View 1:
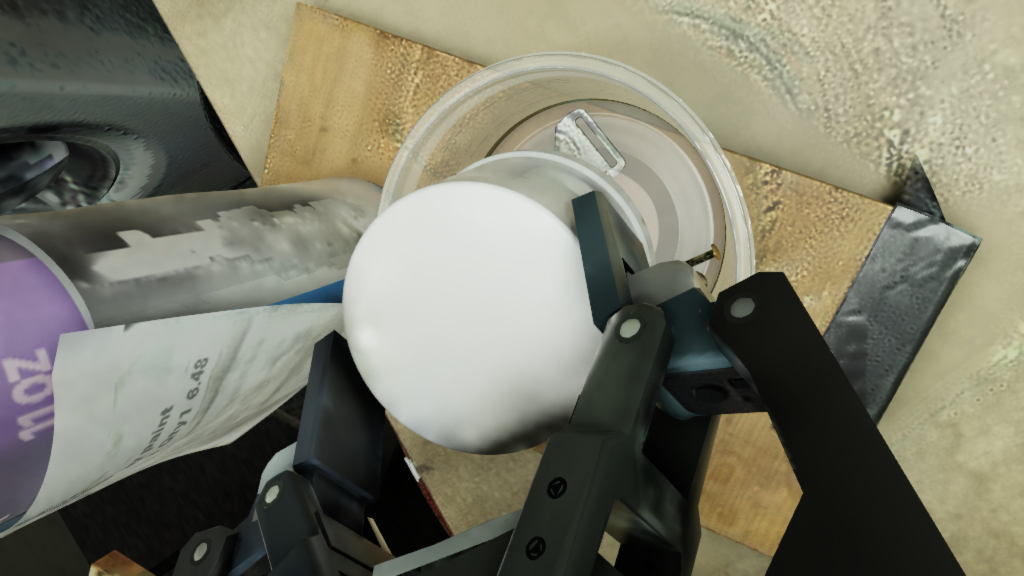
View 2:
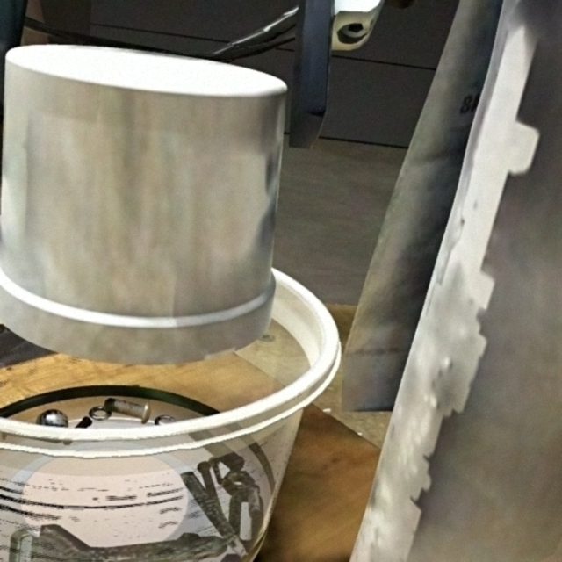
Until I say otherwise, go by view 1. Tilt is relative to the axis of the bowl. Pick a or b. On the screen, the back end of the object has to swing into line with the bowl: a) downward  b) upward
b
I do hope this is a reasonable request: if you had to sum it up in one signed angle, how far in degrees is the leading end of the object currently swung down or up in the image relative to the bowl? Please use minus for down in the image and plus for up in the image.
+1.9°
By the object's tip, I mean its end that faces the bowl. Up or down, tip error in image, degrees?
Up 1.9°
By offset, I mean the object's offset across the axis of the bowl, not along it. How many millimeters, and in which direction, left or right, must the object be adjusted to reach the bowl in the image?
3.8 mm, right
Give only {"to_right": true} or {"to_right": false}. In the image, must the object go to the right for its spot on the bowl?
{"to_right": true}
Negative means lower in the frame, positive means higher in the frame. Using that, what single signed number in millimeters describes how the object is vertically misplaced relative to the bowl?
-3.2 mm
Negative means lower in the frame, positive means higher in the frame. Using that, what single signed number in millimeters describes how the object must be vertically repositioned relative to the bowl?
+3.2 mm
